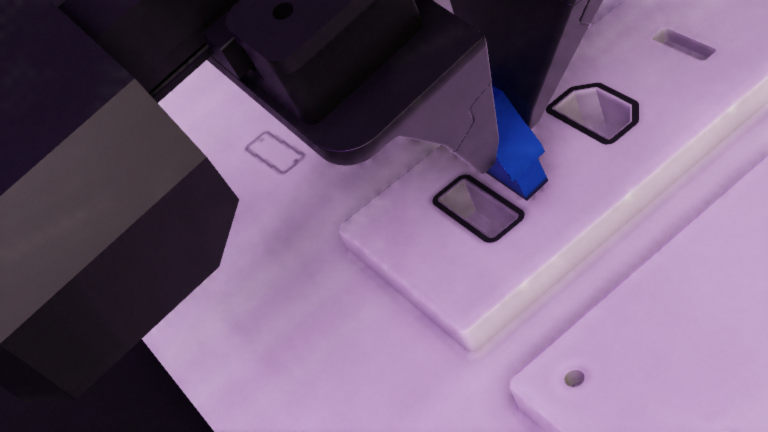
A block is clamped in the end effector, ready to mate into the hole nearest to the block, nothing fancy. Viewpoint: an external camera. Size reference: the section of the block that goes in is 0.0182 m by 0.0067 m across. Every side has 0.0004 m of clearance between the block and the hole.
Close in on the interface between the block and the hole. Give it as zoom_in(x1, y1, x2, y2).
zoom_in(380, 30, 630, 280)
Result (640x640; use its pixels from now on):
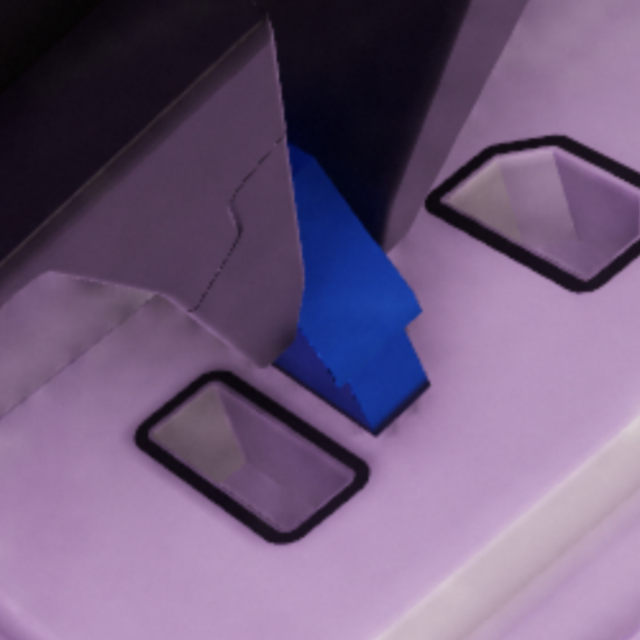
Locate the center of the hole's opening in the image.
(249, 454)
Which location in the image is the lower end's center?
(335, 365)
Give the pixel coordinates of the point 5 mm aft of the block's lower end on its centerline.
(317, 329)
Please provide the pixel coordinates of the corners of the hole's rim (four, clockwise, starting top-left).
(150, 433), (214, 382), (352, 476), (286, 530)
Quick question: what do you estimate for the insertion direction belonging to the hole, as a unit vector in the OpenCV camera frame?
[0.34, 0.67, 0.66]
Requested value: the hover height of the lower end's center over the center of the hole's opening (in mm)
2.9 mm
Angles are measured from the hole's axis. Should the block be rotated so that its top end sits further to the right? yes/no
yes
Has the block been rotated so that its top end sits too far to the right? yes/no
no
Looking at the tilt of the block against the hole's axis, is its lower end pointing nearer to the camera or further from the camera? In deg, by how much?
Further, 4°
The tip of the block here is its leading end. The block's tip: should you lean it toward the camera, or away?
toward
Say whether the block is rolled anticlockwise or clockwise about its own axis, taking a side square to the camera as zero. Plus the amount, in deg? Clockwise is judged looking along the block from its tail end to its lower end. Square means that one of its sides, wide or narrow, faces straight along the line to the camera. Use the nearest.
Anticlockwise, 22°
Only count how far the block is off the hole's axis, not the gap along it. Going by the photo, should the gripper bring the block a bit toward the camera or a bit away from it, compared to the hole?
A bit toward the camera, 3.4 mm.
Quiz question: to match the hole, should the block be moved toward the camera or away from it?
Toward it
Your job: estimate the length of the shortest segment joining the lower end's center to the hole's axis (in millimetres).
10.4 mm
